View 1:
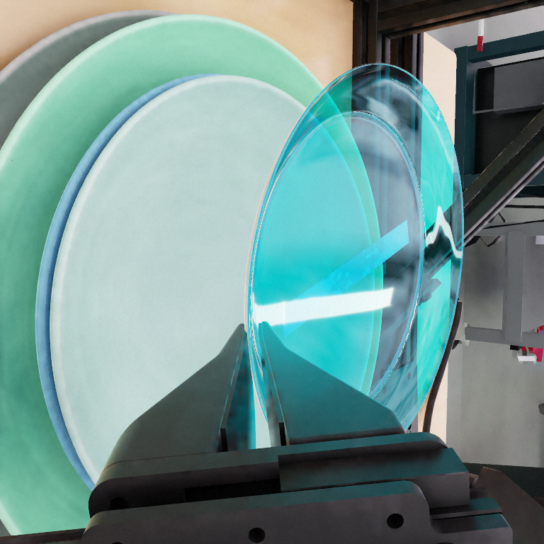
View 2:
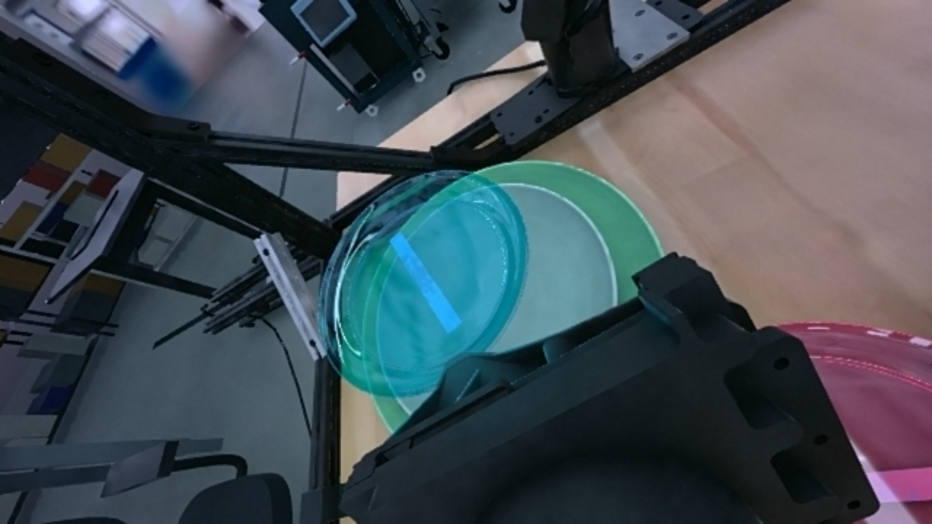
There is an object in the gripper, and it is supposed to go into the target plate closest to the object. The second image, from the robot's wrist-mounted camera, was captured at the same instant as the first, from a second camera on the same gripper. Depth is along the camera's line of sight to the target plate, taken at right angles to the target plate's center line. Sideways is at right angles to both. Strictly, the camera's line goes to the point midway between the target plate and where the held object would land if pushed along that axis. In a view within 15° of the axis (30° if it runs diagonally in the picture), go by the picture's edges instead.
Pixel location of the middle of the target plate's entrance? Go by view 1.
(260, 306)
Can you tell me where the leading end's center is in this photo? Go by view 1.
(352, 271)
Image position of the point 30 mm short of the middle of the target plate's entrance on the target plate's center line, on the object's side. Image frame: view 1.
(315, 312)
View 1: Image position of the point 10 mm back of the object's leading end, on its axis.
(374, 274)
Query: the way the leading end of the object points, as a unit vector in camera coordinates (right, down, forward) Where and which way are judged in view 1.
[-0.77, -0.12, 0.63]
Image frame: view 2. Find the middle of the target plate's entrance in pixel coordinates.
(473, 295)
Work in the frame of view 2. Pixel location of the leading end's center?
(421, 275)
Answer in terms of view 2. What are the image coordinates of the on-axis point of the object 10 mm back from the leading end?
(414, 269)
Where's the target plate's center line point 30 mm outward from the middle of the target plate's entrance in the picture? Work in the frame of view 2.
(453, 281)
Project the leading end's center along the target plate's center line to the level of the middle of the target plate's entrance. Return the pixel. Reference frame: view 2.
(453, 294)
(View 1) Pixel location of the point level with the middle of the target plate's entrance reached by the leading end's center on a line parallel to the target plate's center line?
(272, 268)
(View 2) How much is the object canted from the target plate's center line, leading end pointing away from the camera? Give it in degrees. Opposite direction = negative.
3
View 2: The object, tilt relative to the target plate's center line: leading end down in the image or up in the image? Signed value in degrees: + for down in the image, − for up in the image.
3
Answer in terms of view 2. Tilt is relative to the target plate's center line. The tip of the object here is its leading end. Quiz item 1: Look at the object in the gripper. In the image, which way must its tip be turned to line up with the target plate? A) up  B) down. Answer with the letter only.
A
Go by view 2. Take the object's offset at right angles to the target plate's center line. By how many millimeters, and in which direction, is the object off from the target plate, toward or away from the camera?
17.0 mm away from the camera
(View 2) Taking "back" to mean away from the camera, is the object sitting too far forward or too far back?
too far back
